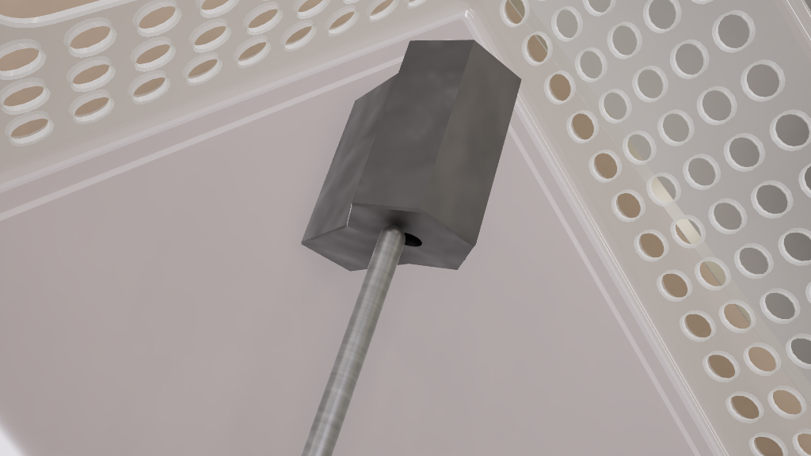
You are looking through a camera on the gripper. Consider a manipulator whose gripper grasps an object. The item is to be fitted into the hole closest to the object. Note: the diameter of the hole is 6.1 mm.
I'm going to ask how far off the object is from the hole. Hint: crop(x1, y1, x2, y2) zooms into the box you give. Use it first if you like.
crop(300, 180, 510, 390)
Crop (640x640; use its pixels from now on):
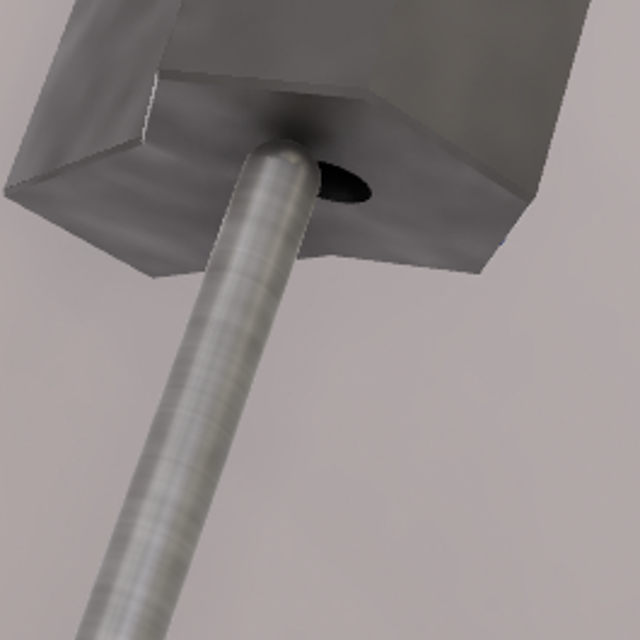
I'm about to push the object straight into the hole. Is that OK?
No. Move the object 3 mm right and 4 mm away from the camera. Then guide it straight in.
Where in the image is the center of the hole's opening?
[326, 181]
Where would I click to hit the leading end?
[292, 144]
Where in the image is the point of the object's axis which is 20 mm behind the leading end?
[190, 436]
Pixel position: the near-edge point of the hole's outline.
[332, 164]
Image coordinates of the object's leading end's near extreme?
[297, 130]
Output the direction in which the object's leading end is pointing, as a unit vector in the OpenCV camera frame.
[0.30, -0.87, 0.40]
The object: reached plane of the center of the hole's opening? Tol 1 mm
yes
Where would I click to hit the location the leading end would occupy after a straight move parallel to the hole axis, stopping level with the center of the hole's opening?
[293, 143]
